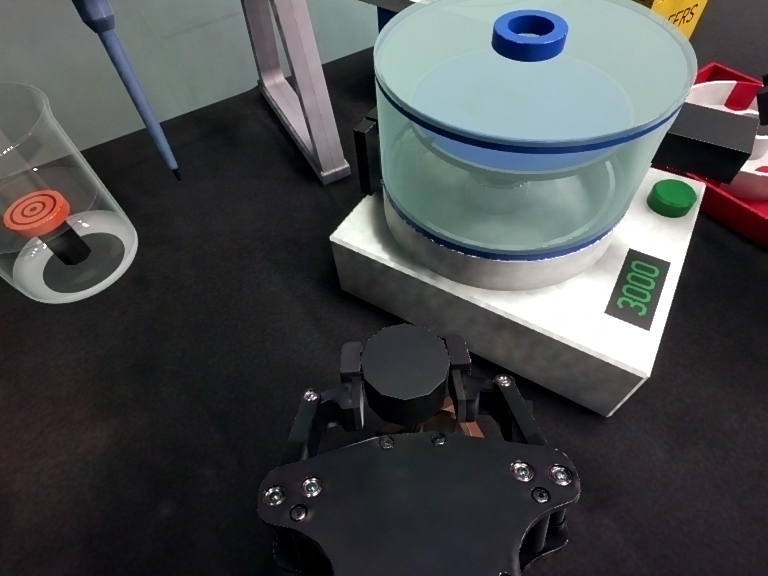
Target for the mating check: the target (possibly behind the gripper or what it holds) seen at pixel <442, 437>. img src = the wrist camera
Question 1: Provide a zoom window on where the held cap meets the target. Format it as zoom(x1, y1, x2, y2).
zoom(260, 330, 500, 570)
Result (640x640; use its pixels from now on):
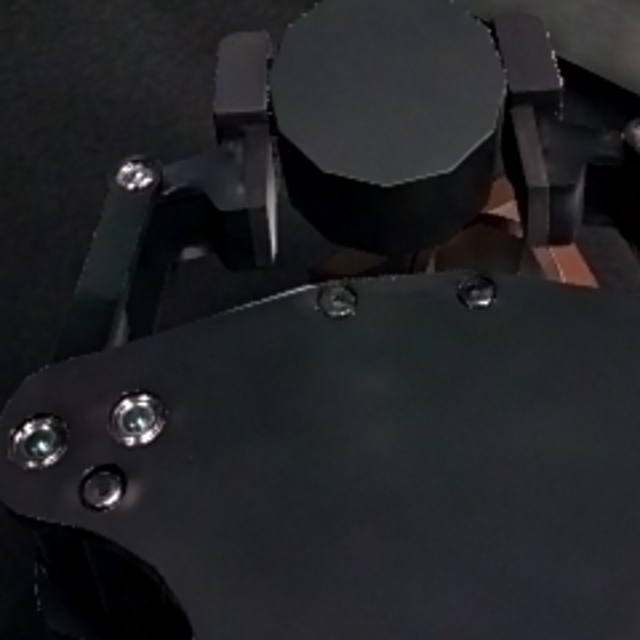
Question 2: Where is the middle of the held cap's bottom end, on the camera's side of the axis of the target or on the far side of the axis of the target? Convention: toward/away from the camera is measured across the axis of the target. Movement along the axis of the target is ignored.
far side
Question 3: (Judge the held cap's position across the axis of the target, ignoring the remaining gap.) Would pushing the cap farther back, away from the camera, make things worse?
Yes
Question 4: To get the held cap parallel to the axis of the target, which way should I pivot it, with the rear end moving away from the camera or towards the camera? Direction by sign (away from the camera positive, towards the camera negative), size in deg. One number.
-6
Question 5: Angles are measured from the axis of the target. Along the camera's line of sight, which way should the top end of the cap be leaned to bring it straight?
Toward the camera
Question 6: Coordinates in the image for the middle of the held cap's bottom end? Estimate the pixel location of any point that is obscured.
(388, 153)
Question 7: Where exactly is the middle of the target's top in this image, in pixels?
(485, 286)
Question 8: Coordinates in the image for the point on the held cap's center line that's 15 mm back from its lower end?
(386, 103)
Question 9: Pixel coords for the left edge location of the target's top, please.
(406, 279)
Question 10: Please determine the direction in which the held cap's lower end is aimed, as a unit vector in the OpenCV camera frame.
[0.05, 0.67, 0.74]
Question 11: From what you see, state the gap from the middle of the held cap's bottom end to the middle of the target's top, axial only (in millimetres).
12.1
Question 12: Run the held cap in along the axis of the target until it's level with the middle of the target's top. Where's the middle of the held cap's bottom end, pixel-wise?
(389, 183)
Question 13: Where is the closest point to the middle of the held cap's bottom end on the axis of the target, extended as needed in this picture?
(489, 260)
